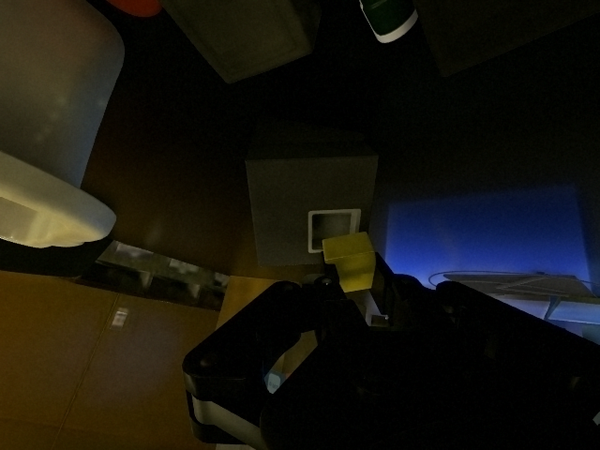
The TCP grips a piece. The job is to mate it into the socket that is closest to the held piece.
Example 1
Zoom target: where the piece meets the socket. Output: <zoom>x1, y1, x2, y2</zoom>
<zoom>290, 200, 390, 300</zoom>
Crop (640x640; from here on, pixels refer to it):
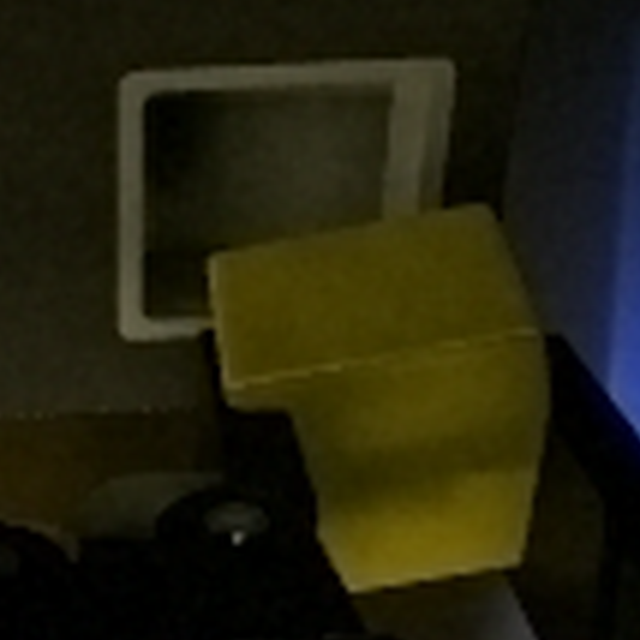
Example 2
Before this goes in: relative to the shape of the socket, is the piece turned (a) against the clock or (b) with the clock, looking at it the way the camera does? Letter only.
a
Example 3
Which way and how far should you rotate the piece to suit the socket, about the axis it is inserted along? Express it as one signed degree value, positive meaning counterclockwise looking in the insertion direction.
-11.8°
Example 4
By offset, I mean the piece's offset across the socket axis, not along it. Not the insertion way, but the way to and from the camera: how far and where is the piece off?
11 mm too far from the camera
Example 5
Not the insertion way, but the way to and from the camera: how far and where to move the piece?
11 mm closer to the camera
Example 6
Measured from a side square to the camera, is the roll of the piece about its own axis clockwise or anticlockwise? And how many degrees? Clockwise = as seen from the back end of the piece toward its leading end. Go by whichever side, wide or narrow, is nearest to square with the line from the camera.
Clockwise, 4.1°
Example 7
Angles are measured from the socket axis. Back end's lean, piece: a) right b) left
b
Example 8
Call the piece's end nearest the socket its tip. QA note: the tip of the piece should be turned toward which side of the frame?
Left
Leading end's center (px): (364, 332)
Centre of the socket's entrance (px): (280, 204)
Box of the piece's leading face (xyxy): [203, 194, 514, 458]
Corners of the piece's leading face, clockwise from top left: (203, 249), (490, 194), (514, 411), (249, 458)
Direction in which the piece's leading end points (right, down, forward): [-0.01, -0.51, 0.86]
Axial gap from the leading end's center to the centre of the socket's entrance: 10 mm
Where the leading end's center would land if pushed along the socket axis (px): (343, 275)
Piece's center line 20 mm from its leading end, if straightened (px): (411, 466)
